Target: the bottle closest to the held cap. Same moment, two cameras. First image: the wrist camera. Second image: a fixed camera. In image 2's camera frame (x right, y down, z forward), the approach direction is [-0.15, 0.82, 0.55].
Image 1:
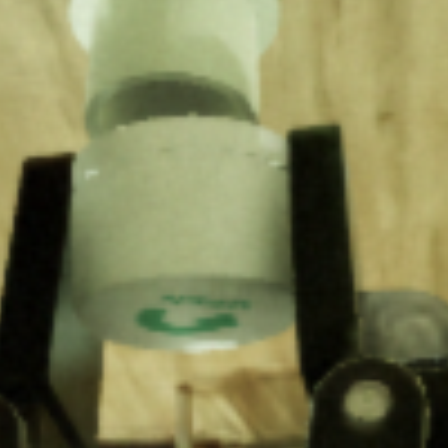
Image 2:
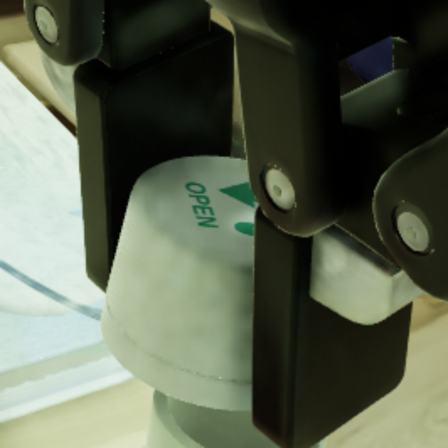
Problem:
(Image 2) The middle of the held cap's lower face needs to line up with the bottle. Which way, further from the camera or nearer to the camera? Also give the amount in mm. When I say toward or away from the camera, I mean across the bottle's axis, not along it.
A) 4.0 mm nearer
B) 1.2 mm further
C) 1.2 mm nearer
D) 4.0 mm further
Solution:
B
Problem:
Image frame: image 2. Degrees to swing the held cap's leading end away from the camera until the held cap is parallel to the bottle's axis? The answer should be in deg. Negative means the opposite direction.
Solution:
5
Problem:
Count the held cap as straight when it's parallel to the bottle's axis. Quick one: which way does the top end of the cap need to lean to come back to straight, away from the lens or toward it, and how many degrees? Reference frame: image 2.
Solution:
Toward the lens, 5°
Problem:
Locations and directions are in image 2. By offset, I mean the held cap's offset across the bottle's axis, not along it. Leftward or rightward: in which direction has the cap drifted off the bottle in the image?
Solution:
Leftward
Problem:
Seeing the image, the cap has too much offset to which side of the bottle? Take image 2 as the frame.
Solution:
The left
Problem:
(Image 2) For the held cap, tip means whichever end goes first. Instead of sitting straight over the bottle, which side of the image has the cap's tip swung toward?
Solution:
Left
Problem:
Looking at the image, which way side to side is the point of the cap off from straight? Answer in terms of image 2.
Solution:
Left
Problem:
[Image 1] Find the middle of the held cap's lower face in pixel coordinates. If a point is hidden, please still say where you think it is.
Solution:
[186, 171]
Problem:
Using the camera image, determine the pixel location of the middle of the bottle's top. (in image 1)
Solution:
[171, 126]
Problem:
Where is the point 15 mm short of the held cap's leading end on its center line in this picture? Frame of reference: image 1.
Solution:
[189, 275]
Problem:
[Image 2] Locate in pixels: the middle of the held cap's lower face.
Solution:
[212, 340]
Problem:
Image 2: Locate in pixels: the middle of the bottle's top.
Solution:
[242, 404]
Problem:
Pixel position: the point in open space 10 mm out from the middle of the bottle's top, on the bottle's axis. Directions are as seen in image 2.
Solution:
[253, 349]
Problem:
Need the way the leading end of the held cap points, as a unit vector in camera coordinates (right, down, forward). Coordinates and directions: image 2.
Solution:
[-0.22, 0.86, 0.47]
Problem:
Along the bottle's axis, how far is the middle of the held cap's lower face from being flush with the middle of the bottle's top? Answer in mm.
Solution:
11.2 mm
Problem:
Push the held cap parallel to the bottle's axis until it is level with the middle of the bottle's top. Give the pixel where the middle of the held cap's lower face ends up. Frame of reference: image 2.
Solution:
[201, 402]
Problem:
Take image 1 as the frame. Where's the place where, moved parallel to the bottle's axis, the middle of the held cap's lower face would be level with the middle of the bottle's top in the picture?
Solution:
[187, 104]
